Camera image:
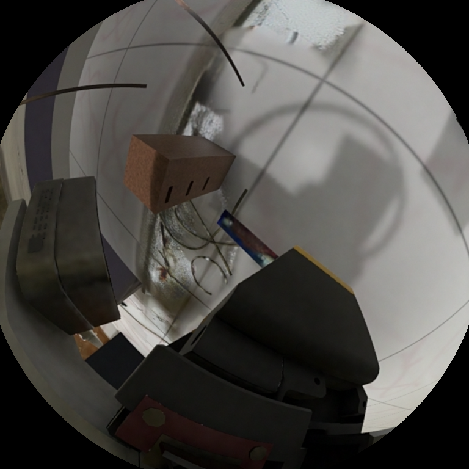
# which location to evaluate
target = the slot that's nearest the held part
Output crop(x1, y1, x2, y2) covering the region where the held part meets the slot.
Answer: crop(150, 160, 290, 300)
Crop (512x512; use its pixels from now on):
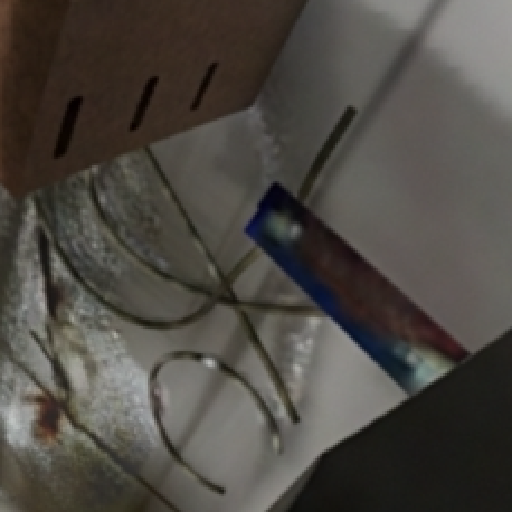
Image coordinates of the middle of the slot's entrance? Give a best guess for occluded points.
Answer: (143, 104)
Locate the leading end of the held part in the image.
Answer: (259, 205)
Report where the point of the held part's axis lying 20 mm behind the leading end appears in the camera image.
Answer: (339, 280)
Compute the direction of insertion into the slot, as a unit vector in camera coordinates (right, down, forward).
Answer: [-0.78, -0.62, 0.12]
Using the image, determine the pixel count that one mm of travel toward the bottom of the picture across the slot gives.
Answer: 5.1
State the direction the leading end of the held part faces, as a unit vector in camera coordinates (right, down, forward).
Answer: [-0.70, -0.67, 0.26]
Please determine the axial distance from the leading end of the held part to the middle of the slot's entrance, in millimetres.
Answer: 32
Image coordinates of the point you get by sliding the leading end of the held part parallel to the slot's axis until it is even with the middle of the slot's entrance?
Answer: (135, 108)
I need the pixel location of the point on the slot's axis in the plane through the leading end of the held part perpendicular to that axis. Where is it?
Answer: (267, 199)
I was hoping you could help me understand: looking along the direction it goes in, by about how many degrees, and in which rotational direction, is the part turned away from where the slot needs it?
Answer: 15° clockwise
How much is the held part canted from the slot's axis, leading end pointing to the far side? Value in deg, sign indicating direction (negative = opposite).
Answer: 8
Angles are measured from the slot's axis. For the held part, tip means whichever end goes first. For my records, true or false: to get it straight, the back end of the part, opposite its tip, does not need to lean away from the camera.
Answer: False
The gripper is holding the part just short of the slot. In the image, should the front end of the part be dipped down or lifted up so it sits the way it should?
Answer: down
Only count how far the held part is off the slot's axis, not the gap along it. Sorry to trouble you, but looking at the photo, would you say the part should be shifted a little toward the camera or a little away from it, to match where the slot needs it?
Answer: away
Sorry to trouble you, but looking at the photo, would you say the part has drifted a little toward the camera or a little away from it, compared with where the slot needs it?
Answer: toward
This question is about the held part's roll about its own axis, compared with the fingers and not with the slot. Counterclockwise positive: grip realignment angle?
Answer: +15°
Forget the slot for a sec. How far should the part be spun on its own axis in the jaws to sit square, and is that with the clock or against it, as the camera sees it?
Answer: 15 degrees against the clock
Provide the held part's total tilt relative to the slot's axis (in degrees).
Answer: 10
